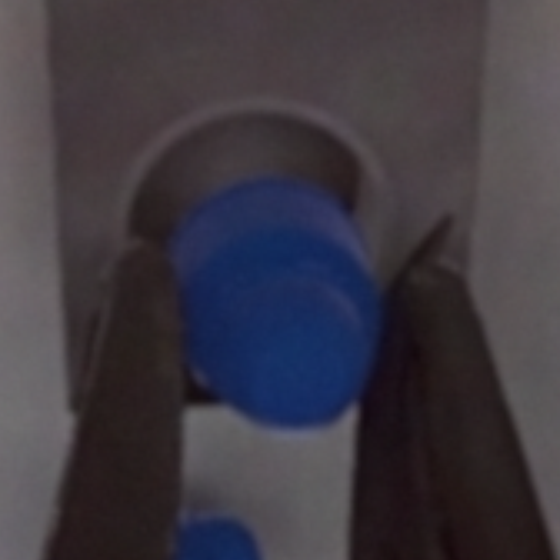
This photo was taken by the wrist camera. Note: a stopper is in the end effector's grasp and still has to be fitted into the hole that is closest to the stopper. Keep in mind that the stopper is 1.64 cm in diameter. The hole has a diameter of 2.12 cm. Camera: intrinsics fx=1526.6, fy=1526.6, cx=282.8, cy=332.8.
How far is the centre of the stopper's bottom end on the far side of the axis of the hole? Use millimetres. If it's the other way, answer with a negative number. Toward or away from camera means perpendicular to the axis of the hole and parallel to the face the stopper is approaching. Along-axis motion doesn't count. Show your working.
Leading end at (266, 274), hole at (255, 235)
Gap along the axis ≈ 4.1 mm
Pushed straight in, it lands at (261, 255)
Its miss has a component of 20.9 px farther from the camera
Scale that way ≈ 11.21 px/mm
Offset = 20.9 / 11.21 = 1.9 mm
Answer: 1.9
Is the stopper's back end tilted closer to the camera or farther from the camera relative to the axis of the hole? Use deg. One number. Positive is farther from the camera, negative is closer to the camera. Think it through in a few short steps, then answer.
If it were straight, the stopper would be seen about 24° from end-on
It's seen about 23° from end-on
Its back end leans 24 - 23 = 1° closer to the camera, so its leading end points farther from the camera
Answer: -1
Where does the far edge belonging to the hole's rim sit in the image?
(285, 346)
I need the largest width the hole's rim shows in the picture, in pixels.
259
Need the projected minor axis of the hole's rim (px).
238
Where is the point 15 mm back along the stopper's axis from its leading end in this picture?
(290, 354)
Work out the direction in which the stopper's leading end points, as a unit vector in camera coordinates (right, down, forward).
[-0.12, -0.41, 0.90]
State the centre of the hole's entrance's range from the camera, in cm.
12.6 cm
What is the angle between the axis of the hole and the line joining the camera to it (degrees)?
22
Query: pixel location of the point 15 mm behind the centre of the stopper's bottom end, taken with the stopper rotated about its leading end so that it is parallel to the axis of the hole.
(288, 357)
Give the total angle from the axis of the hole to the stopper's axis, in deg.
1
